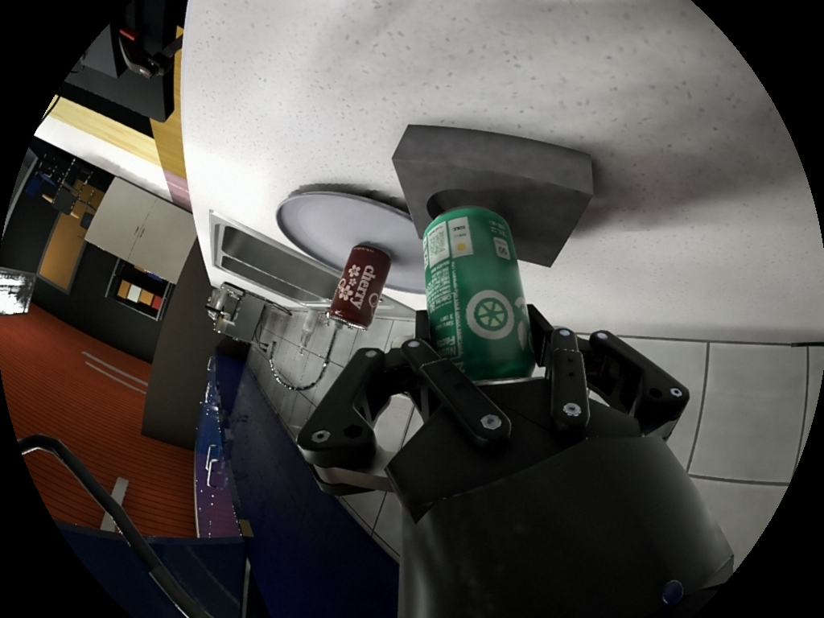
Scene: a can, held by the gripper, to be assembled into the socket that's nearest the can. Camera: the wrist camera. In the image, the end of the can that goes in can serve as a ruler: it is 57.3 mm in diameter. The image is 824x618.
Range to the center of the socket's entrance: 20.0 cm
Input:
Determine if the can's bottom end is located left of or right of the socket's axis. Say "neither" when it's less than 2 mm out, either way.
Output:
neither
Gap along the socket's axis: 0.95 cm
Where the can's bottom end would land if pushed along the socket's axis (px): [468, 216]
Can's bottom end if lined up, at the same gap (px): [464, 227]
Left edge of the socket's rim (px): [426, 206]
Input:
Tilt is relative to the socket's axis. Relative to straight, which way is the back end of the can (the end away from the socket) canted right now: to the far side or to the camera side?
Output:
Camera side
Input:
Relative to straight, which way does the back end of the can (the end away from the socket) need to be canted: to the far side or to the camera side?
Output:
Far side
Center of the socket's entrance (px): [467, 216]
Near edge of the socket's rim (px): [473, 191]
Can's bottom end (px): [465, 227]
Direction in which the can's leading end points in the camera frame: [-0.03, -0.93, 0.37]
